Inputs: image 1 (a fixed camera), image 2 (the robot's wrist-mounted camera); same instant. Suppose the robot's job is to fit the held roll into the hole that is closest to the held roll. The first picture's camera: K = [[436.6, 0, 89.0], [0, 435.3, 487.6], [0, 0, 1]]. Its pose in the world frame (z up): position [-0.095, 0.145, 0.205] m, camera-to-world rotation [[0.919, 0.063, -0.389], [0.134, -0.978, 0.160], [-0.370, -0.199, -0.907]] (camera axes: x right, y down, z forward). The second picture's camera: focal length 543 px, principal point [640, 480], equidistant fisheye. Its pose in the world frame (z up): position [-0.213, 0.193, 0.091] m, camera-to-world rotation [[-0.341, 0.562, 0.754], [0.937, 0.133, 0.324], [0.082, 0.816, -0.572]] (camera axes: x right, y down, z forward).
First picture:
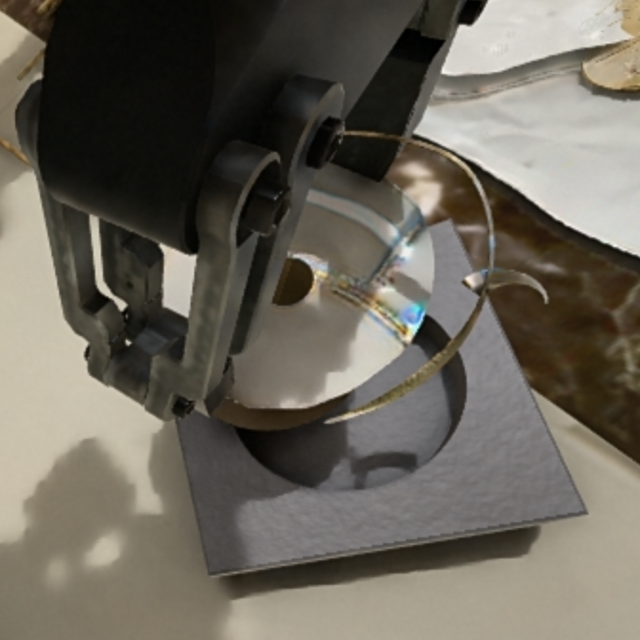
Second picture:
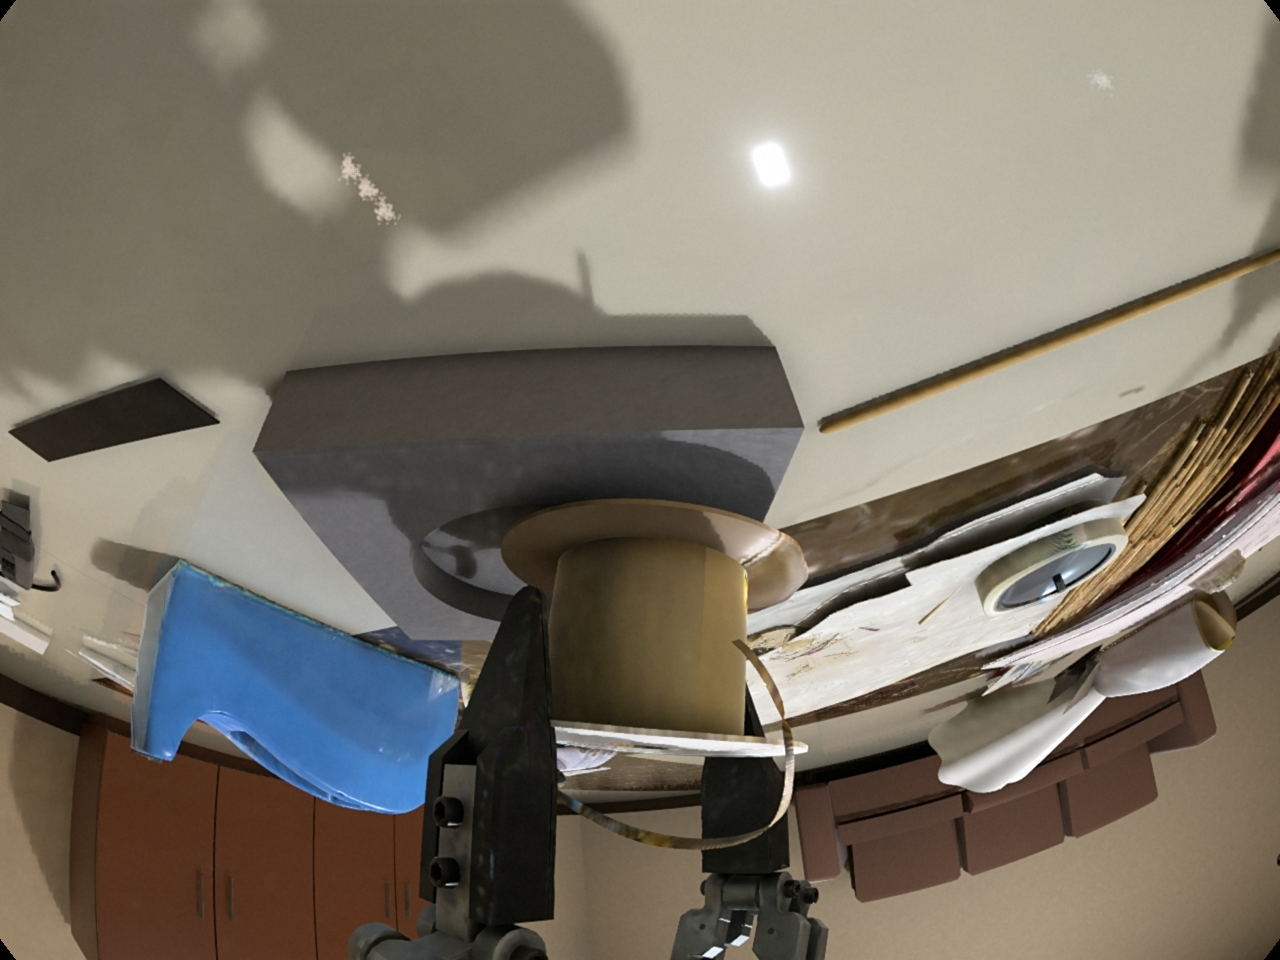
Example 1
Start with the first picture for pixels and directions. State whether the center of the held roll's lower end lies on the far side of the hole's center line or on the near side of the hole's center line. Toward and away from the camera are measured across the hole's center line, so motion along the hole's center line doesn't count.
far side

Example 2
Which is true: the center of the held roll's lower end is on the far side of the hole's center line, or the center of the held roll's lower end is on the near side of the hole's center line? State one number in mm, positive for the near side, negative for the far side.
-17.8

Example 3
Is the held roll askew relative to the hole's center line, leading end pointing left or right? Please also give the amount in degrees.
7.7° left

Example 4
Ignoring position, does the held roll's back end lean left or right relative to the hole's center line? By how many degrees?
7.7° right

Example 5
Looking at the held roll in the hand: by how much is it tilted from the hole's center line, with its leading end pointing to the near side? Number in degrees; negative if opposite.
-7.2
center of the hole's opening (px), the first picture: [337, 389]
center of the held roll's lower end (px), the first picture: [269, 335]
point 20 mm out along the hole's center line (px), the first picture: [345, 365]
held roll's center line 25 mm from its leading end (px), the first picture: [278, 306]
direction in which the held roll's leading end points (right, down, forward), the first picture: [0.27, 0.06, 0.96]
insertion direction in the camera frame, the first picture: [0.37, 0.20, 0.91]
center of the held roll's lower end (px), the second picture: [654, 573]
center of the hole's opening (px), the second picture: [554, 579]
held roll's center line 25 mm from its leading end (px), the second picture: [646, 671]
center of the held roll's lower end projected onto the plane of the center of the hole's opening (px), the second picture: [651, 544]
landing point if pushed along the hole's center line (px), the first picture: [269, 345]

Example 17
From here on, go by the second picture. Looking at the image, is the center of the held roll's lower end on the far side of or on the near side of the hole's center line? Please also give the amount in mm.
18.4 mm to the near side
